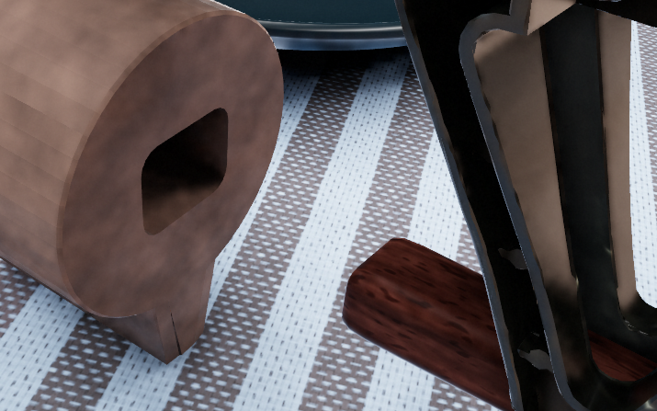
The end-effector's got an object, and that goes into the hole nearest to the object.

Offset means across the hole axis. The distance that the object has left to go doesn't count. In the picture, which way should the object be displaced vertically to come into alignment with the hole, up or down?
Up
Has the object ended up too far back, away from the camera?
Yes
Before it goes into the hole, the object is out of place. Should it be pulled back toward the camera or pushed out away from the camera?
Pulled back
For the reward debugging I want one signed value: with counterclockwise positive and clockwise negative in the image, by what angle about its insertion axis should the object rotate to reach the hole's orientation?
7°
